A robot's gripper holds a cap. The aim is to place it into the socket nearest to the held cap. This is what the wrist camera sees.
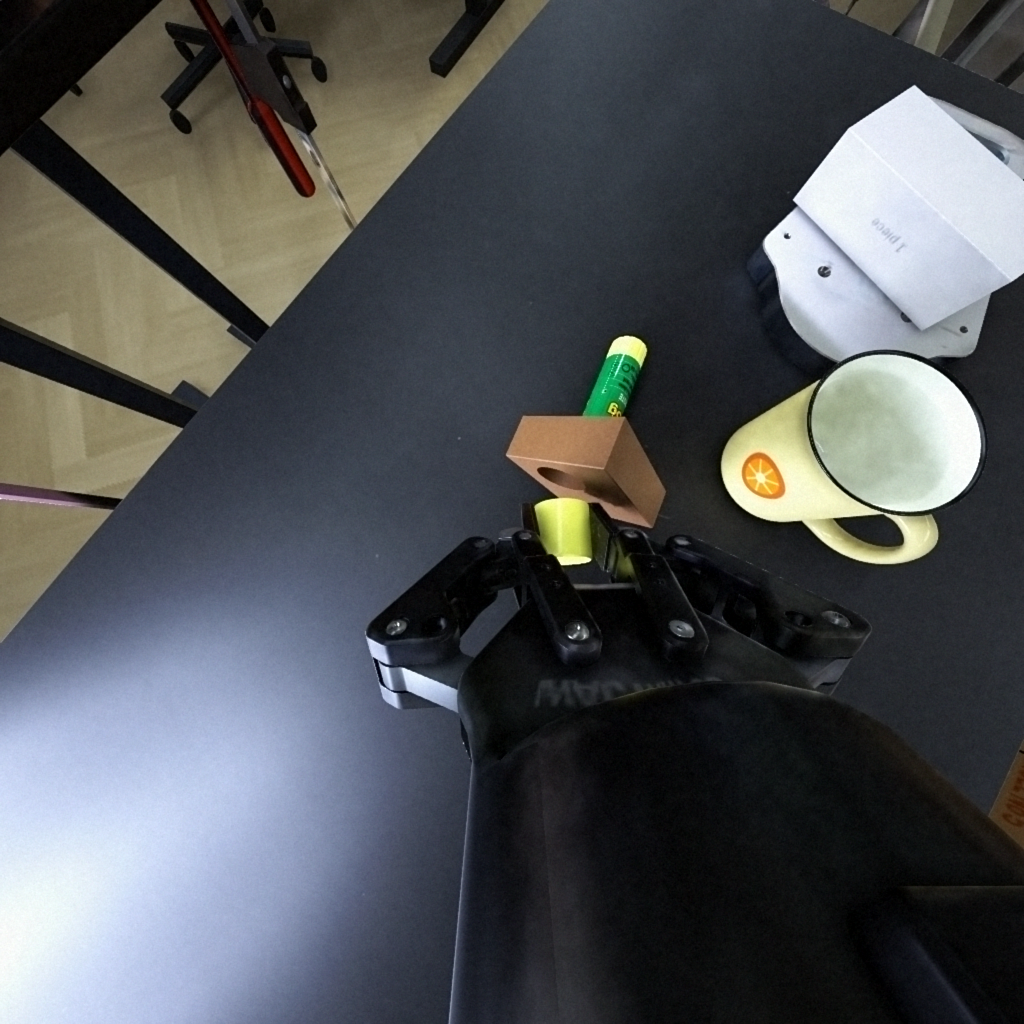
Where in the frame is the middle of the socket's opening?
(560, 479)
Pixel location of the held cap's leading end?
(560, 507)
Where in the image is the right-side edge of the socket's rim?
(585, 488)
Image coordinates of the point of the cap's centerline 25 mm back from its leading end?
(563, 551)
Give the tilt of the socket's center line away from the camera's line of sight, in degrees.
74 deg
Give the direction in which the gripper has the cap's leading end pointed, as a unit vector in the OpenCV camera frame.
[0.00, -0.95, 0.31]
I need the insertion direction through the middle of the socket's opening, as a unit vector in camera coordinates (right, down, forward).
[0.39, -0.91, 0.11]
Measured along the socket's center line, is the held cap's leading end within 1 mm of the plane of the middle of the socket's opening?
No
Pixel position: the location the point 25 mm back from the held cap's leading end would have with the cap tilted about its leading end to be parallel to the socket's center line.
(543, 549)
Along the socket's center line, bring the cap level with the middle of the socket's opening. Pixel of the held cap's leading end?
(573, 477)
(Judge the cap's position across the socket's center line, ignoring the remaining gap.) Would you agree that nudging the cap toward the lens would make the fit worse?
Yes
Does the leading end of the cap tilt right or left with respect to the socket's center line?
Left
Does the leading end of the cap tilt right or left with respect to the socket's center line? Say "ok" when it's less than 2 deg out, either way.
Left
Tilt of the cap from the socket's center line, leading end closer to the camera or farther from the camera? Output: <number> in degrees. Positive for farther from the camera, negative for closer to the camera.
10
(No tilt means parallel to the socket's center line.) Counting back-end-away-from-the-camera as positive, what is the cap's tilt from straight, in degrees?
-10 degrees
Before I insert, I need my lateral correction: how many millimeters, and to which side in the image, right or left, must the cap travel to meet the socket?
6.3 mm, left
